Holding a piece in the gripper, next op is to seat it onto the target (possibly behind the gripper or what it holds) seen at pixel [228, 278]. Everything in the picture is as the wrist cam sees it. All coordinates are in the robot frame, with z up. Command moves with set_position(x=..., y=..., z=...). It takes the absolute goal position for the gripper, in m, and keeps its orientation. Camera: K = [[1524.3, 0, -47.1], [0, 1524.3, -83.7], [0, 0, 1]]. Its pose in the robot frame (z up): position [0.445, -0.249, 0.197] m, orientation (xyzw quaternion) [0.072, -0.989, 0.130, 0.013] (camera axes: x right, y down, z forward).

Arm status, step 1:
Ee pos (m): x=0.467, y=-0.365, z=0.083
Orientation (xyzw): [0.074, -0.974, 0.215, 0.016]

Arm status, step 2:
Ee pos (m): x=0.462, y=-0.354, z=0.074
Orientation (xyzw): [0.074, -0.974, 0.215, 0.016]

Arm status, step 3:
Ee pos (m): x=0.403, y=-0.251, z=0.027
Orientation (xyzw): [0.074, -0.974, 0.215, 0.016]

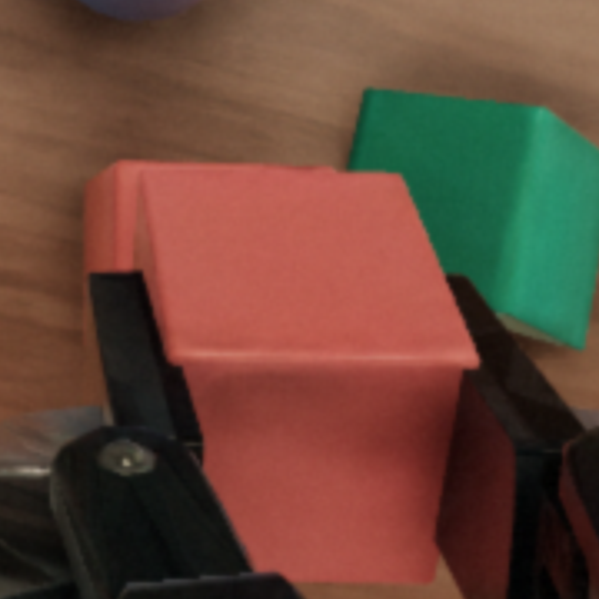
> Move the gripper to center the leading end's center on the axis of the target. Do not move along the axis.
set_position(x=0.401, y=-0.252, z=0.027)
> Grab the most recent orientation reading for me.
[0.074, -0.974, 0.215, 0.016]
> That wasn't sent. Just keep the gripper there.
set_position(x=0.403, y=-0.251, z=0.027)
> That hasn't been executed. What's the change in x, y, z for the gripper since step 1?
x=-0.064, y=0.114, z=-0.056
